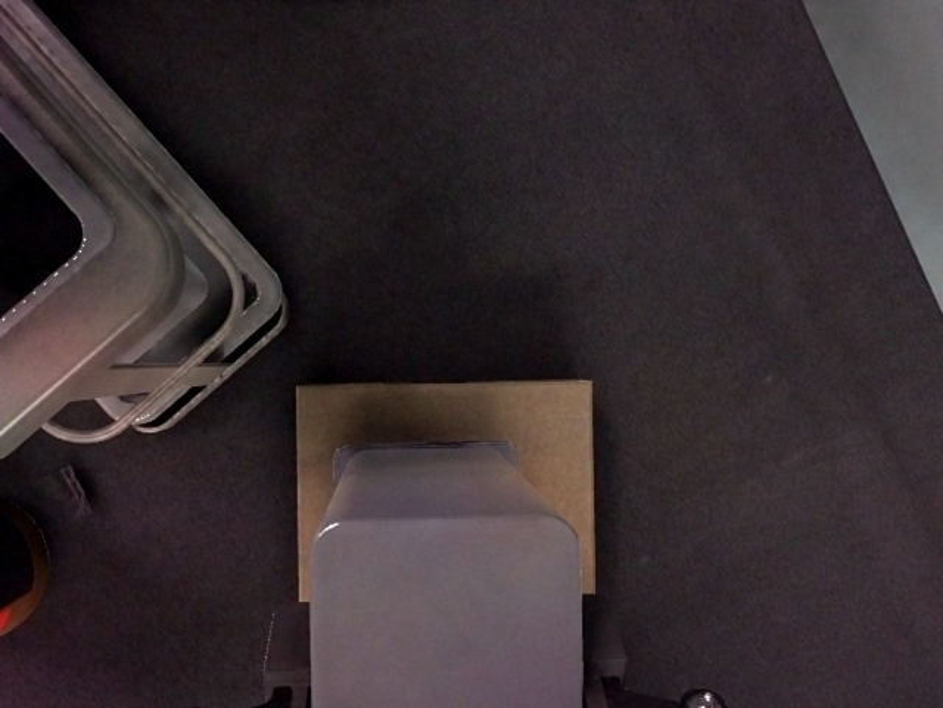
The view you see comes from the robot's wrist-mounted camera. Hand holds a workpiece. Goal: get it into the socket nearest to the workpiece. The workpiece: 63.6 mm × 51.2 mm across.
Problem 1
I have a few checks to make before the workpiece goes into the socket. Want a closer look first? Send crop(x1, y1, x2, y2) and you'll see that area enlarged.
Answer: crop(190, 258, 640, 708)
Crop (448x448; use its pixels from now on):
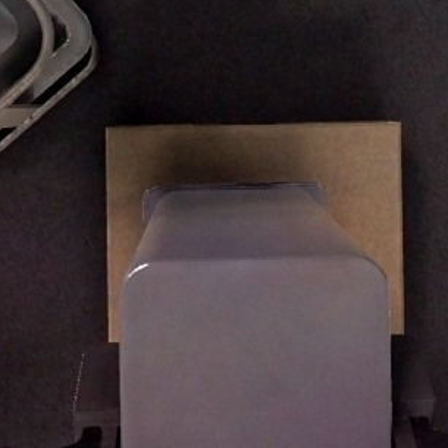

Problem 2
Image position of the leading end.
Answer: [236, 296]

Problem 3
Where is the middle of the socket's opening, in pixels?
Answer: [232, 291]

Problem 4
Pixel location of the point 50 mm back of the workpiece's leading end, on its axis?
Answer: [243, 338]

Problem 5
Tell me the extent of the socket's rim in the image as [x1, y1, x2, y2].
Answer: [142, 181, 322, 404]

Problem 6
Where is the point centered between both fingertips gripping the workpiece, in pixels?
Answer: [252, 391]

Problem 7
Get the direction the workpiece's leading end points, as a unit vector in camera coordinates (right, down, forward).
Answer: [-0.07, 0.01, 1.00]

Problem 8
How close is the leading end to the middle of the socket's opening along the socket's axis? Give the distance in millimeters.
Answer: Unclear when looking along the axis: roughly 6 to 37 mm. A side view would help.

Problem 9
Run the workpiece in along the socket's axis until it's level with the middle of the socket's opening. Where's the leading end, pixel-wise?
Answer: [234, 283]

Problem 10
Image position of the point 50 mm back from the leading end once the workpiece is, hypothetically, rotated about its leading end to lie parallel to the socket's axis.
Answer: [244, 339]

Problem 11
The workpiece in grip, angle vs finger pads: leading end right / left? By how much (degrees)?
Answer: 0 degrees

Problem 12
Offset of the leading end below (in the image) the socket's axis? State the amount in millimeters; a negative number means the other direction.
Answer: -3

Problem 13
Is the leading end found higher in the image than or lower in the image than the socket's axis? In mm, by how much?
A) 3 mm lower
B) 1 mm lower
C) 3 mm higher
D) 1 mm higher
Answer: C

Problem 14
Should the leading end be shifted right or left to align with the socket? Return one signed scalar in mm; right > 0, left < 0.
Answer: -1

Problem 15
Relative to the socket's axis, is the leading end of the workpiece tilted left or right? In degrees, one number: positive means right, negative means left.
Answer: 0

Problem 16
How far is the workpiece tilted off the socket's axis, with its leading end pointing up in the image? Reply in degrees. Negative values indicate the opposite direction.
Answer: 0
